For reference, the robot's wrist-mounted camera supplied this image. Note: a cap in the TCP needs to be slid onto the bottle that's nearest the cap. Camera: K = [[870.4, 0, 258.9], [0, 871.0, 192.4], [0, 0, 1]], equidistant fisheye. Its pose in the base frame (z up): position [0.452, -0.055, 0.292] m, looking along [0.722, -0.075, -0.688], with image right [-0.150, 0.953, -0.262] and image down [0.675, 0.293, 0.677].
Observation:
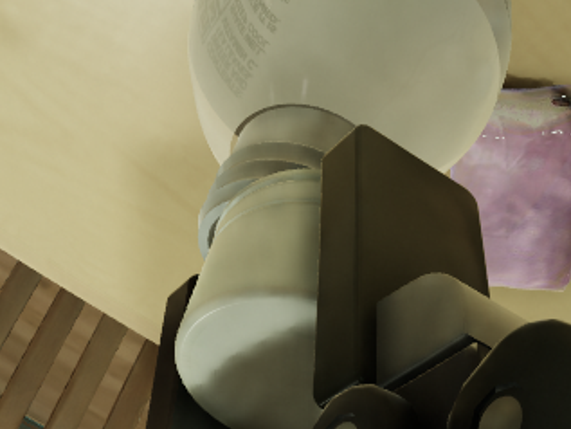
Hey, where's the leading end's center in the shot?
[325, 259]

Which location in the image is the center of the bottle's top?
[275, 256]

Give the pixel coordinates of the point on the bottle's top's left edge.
[197, 231]

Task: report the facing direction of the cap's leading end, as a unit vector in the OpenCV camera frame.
[0.23, -0.60, 0.76]

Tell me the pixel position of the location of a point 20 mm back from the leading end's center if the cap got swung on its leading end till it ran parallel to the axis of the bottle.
[291, 373]

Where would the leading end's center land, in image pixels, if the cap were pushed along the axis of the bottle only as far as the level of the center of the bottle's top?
[332, 234]

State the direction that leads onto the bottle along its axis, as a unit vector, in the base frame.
[0.00, 0.00, -1.00]

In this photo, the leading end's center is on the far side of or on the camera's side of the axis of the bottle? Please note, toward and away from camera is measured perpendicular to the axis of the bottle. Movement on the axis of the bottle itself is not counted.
Camera's side

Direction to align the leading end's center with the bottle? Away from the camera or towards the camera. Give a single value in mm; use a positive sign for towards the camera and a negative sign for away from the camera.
-8.6

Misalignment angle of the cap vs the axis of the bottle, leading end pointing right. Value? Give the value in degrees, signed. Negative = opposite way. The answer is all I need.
-1

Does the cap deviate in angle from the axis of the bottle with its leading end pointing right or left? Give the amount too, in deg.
Left, 1°

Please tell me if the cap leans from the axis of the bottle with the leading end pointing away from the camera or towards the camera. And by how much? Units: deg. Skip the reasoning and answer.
Away, 6°

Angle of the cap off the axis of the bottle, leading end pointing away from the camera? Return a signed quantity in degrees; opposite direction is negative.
6

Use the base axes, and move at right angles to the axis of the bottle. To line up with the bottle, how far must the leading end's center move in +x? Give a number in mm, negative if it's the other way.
8.6

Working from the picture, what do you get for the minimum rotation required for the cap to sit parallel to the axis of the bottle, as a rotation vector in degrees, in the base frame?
[1, 6, 0]

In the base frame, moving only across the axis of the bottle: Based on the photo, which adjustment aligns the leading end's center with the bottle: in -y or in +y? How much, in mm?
-y, 7.3 mm
